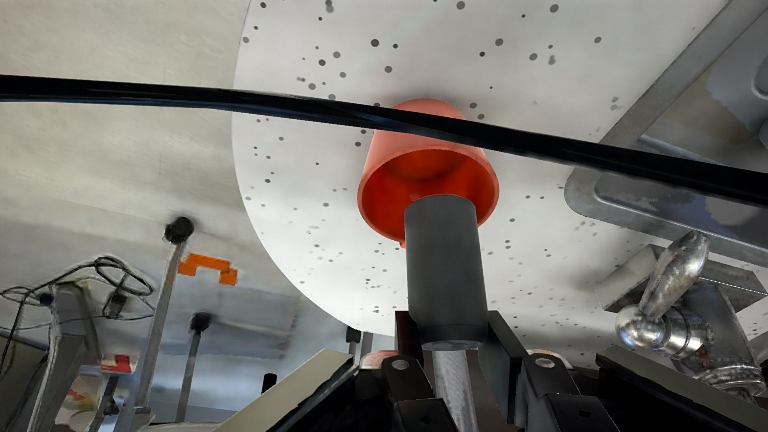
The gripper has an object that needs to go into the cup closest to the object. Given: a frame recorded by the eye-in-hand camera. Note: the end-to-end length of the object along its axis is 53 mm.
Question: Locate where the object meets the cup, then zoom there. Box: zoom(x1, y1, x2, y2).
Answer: zoom(260, 50, 610, 400)
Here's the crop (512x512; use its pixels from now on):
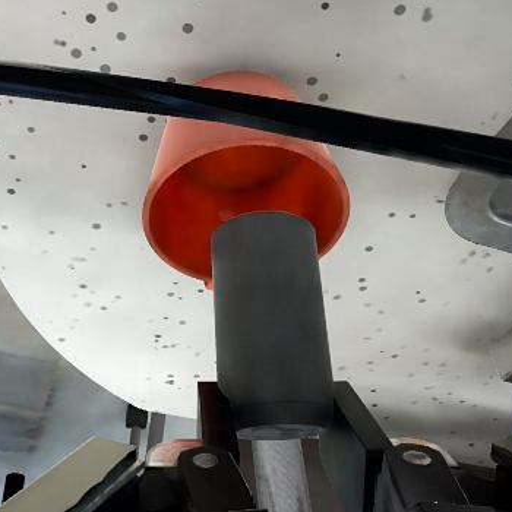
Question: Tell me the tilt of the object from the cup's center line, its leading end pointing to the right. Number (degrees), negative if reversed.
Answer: 2
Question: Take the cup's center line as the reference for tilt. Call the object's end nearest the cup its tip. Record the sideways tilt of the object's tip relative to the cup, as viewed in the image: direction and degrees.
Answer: Right, 2°
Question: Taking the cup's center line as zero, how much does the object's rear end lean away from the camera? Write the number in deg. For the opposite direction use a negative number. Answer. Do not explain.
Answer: 16
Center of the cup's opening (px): (245, 221)
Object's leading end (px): (262, 230)
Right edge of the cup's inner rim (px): (343, 209)
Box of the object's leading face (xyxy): [211, 206, 312, 252]
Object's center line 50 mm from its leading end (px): (277, 419)
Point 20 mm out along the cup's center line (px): (251, 277)
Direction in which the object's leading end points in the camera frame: [-0.02, -0.90, 0.43]
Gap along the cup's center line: 4.9 mm
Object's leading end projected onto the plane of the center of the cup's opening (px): (260, 218)
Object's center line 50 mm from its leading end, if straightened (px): (283, 396)
